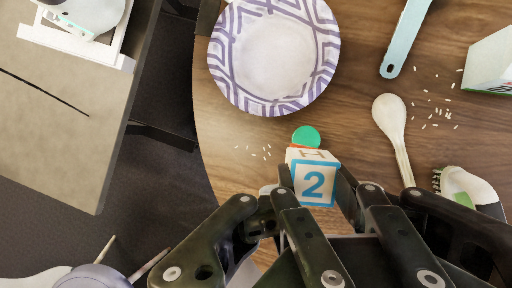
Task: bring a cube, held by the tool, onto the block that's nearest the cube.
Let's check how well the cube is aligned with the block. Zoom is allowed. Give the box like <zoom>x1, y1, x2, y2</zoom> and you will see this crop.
<zoom>260, 100, 360, 200</zoom>
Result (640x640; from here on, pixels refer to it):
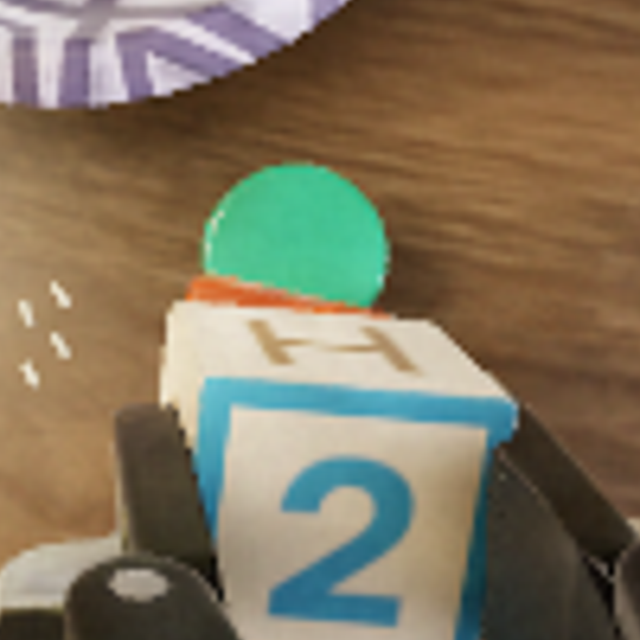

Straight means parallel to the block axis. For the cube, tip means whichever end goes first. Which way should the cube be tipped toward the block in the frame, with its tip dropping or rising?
dropping

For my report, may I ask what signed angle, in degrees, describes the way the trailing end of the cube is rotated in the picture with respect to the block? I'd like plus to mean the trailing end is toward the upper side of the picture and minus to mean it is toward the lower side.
-12°

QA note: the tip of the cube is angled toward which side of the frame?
Left

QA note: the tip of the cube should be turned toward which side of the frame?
Right

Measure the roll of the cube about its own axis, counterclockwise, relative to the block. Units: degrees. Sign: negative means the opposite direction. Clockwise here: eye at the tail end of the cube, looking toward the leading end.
+8

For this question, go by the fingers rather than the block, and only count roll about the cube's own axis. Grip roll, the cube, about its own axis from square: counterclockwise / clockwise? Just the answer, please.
clockwise
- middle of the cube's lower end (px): (286, 436)
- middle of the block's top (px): (282, 421)
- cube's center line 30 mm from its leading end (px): (340, 536)
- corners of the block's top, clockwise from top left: (192, 275), (434, 332), (375, 569), (136, 507)
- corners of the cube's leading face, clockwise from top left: (169, 298), (436, 319), (398, 568), (141, 548)
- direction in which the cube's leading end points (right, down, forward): [0.02, -0.23, 0.97]
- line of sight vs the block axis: 6°
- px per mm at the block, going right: 8.3
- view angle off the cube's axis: 21°
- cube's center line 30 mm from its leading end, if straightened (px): (296, 472)
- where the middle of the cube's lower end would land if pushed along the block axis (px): (283, 426)
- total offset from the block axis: 0.6 mm
